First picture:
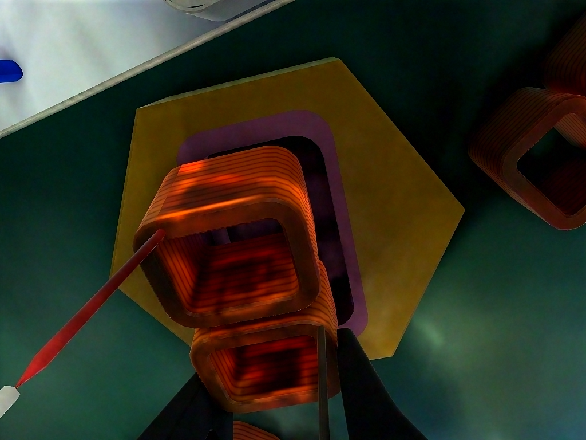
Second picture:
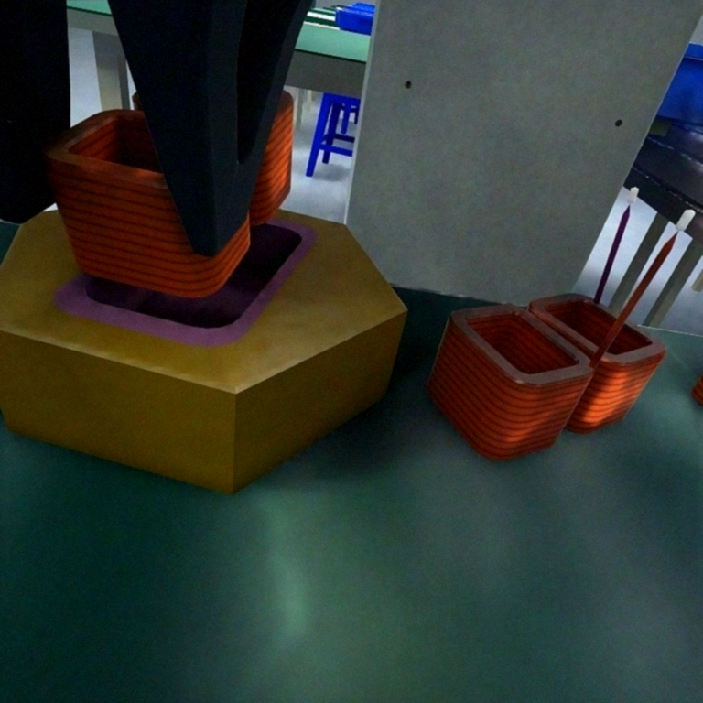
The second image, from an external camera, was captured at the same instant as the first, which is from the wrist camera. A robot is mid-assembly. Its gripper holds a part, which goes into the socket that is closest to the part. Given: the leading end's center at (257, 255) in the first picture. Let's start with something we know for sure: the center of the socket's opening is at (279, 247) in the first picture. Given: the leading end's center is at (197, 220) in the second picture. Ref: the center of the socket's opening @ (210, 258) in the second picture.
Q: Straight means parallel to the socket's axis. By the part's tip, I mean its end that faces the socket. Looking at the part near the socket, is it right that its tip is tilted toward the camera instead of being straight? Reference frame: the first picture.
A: Yes
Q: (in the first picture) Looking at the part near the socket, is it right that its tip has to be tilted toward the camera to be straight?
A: No
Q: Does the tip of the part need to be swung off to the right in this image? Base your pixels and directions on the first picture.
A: Yes.
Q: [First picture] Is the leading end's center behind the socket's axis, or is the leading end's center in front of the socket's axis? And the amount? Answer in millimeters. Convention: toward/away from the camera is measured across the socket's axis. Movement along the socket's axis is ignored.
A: 0.8 mm in front
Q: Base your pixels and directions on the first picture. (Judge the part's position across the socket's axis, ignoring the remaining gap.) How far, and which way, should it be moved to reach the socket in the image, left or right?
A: 4.8 mm right
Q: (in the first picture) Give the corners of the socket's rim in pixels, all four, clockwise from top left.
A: (187, 159), (317, 129), (357, 323), (247, 343)
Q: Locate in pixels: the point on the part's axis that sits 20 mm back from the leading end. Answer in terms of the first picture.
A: (252, 317)
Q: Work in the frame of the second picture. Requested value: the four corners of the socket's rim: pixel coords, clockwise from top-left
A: (68, 294), (200, 207), (308, 233), (225, 335)
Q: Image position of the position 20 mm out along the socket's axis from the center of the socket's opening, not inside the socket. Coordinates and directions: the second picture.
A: (209, 170)
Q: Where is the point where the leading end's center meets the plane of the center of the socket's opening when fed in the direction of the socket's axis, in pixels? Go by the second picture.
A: (198, 250)
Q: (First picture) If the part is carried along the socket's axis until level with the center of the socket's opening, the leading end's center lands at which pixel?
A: (260, 242)
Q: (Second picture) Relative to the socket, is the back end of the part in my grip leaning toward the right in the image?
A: No
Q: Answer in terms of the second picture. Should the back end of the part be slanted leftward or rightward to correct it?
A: It should be slanted rightward.
